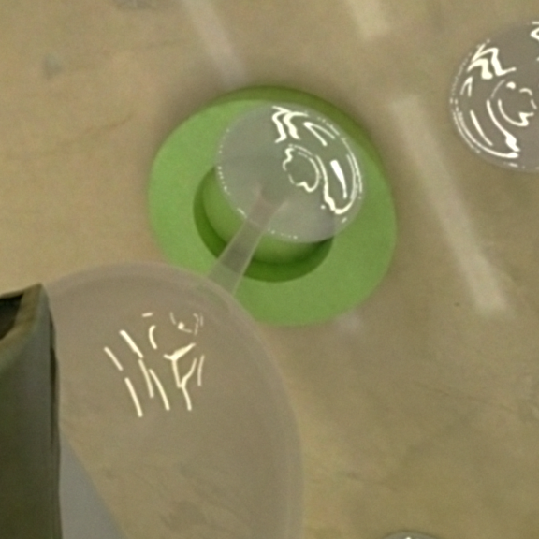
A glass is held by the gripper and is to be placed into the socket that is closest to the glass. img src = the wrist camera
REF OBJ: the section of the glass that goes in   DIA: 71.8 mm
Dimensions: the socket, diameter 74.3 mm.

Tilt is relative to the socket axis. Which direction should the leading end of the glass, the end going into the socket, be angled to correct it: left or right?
left
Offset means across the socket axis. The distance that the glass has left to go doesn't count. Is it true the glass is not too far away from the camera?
Yes
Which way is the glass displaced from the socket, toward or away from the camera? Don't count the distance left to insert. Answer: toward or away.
toward
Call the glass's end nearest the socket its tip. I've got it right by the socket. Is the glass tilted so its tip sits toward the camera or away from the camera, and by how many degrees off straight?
Tip toward the camera, 4°
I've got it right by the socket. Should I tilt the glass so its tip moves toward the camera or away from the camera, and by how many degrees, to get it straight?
Tip away from the camera, 4°
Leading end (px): (286, 172)
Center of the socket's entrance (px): (260, 220)
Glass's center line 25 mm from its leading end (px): (271, 198)
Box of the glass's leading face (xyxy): [217, 102, 365, 238]
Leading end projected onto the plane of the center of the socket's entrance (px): (287, 168)
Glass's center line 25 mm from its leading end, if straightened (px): (277, 197)
